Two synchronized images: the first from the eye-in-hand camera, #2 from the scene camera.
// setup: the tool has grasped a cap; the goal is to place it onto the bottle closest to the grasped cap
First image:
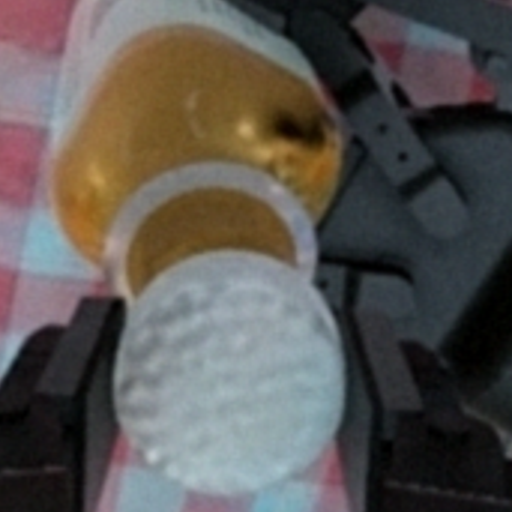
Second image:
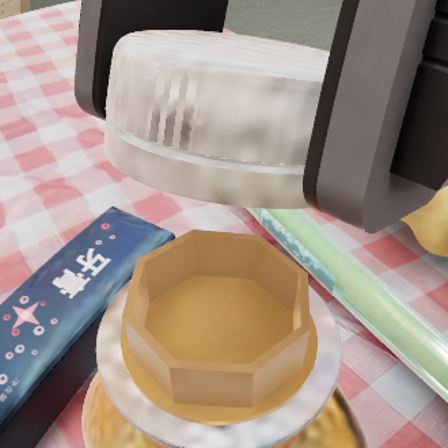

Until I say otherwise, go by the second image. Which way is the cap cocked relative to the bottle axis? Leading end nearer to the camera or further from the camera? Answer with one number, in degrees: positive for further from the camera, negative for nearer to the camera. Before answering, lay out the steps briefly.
If it were straight, the cap would be seen about 58° from end-on
It's seen about 73° from end-on
Its rear end leans 73 - 58 = 15° further from the camera, so its leading end points nearer to the camera
Final answer: -15

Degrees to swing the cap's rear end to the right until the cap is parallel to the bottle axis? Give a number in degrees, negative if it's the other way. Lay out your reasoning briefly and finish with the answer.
Leading end at (242,153)
10 mm back along its center line: (255,76)
If it were straight, that would be at (250,82)
The difference has a component of 4.4 px to the right
At about 8.2 px/mm, that's 4.4 / 8.2 = 0.5 mm
Its rear end leans asin(0.5 / 10) = 3° that way, so its leading end points to the left
Final answer: -3

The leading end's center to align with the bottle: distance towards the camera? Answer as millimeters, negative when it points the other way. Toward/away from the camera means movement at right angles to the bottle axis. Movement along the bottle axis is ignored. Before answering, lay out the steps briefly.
The second image: leading end at (242,153), bottle at (218,292)
The first image: leading end at (230,354), bottle at (216,293)
Let g be the gap along the axis, d the offset away from the second image's camera, and s the offset to the right in the second image
s ≈ 2.4 mm
In the second image it looks 17.6 mm out along the axis: 0.68 g + 0.73 d - 0.02 s = 17.6
In the first image it looks 10.1 mm out along the axis: 0.56 g - 0.71 d - 0.44 s = 10.1
Solving: g = 23.2 mm, d = 2.6 mm
Final answer: 2.6

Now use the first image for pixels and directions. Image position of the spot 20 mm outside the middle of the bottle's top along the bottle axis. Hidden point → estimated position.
(227,360)

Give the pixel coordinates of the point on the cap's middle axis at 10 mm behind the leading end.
(229,381)

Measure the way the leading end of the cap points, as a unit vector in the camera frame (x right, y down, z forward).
[0.00, -0.17, 0.99]

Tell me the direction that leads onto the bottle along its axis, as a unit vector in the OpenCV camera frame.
[-0.12, -0.39, 0.91]

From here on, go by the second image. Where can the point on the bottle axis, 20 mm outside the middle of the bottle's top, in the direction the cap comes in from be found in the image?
(221,184)

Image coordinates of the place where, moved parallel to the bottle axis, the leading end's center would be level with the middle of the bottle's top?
(233,280)

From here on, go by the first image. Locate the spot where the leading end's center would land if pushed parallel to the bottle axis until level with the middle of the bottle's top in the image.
(217,277)

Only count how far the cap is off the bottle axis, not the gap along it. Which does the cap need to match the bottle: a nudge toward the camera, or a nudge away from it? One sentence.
It needs a nudge away from the camera.

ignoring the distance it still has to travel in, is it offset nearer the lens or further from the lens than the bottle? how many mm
nearer the lens, 3.4 mm
